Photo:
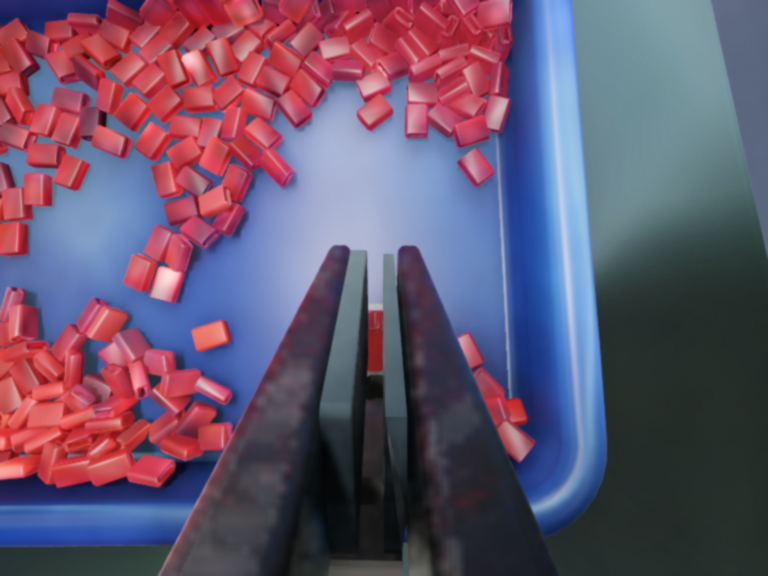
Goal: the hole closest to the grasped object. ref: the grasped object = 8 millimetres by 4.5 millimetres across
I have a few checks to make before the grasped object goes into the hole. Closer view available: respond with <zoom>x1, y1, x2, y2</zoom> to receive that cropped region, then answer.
<zoom>290, 310, 440, 460</zoom>
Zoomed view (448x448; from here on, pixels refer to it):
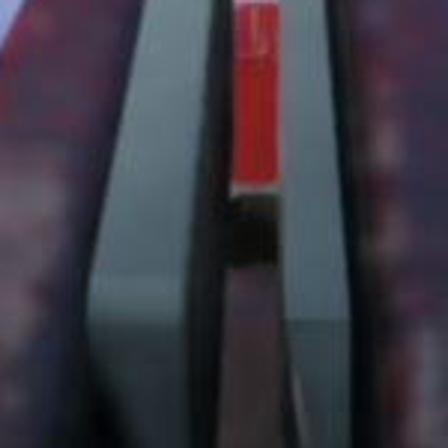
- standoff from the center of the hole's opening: 7 mm
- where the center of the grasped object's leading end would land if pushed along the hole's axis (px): (257,231)
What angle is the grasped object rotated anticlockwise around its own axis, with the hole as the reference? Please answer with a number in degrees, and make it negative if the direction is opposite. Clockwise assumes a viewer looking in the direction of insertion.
2
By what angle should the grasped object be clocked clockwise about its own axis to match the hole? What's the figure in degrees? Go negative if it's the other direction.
2
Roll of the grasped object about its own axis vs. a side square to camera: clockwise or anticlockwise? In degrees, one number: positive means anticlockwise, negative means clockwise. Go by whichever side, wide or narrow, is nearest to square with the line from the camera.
-2
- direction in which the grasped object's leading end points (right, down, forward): [0.00, 0.84, 0.54]
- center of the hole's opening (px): (257,229)
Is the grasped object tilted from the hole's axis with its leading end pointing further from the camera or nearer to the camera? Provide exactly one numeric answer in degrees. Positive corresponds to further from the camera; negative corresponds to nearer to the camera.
9
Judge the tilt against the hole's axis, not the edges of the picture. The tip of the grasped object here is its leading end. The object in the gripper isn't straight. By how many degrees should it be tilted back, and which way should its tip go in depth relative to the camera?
9°, tip toward the camera
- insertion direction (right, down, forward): [0.02, 0.92, 0.40]
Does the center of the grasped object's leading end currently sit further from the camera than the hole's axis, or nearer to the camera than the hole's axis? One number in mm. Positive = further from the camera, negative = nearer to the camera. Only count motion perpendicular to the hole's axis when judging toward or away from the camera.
0
